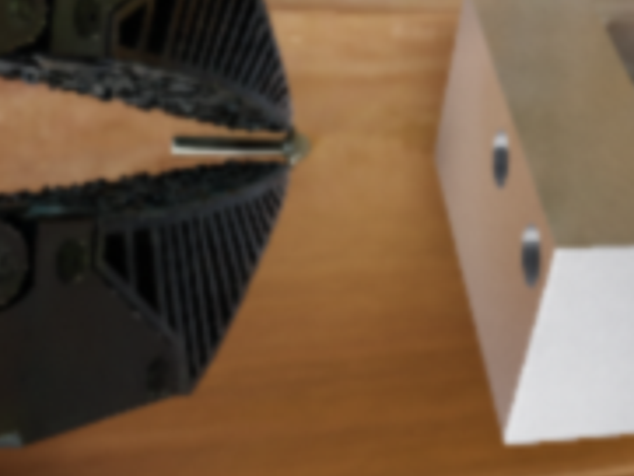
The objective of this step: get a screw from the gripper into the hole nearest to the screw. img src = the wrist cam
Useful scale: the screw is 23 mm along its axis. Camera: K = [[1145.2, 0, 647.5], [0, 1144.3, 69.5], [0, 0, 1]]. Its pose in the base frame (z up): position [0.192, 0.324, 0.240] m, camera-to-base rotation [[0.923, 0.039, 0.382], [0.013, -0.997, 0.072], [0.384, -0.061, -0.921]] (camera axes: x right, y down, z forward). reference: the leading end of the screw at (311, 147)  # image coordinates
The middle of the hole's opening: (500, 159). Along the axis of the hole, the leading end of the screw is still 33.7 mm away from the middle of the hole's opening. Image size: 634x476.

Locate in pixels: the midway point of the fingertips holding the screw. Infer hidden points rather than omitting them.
(253, 146)
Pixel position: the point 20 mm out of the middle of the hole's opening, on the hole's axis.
(391, 158)
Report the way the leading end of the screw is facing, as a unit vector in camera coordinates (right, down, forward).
[0.93, 0.04, 0.36]
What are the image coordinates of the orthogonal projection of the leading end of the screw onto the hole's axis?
(312, 157)
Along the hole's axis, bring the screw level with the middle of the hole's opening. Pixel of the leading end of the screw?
(496, 149)
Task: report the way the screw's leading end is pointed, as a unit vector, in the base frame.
[1.00, 0.00, 0.02]
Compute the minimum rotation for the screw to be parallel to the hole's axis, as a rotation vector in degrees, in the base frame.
[0, 1, 0]
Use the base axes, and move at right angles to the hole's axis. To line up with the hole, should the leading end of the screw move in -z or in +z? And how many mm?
Can't tell exactly from this view: probably between 2.0 mm -z and 9.0 mm +z. A closer look or another angle would help.
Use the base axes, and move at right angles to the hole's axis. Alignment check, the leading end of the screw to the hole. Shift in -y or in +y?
-y
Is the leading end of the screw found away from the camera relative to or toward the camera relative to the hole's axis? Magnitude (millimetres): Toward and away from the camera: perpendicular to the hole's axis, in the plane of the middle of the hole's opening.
Hard to tell from this view: somewhere between 0.0 mm and 10.0 mm away. A closer look or another angle would help.
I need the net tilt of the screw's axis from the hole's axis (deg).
1
